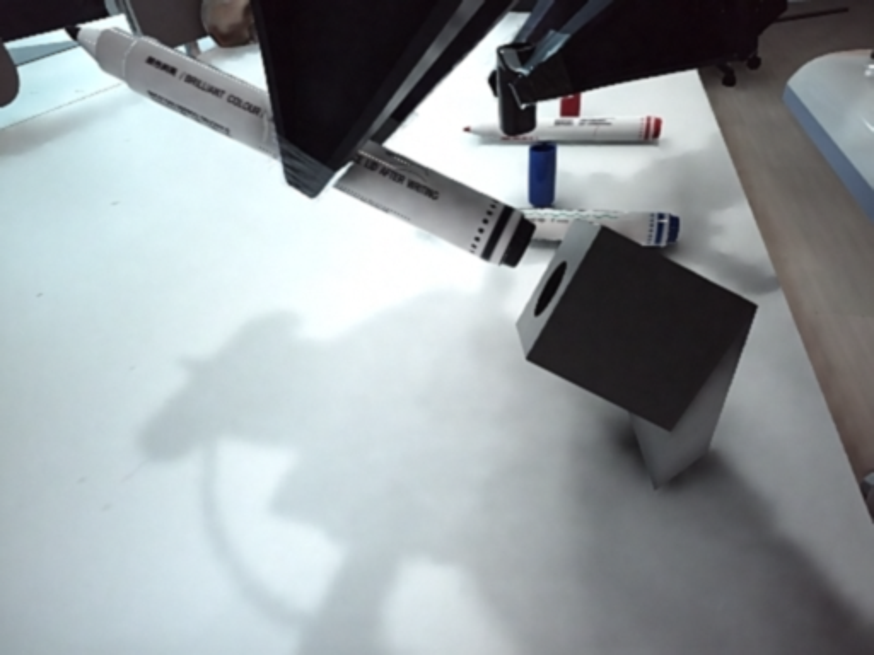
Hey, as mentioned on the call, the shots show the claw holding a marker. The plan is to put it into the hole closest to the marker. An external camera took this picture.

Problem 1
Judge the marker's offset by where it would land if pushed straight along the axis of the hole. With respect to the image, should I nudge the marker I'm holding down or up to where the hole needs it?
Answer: down

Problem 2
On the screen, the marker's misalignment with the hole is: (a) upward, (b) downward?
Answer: (a) upward

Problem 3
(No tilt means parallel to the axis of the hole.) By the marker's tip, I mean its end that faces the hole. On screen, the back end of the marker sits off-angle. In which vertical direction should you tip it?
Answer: Up

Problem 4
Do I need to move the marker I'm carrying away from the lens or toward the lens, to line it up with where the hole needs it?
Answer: I need to move it away from the lens.

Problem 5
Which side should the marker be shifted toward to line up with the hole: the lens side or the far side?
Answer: the far side

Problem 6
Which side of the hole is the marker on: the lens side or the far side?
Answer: the lens side

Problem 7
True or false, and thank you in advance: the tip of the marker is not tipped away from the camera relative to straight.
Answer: True
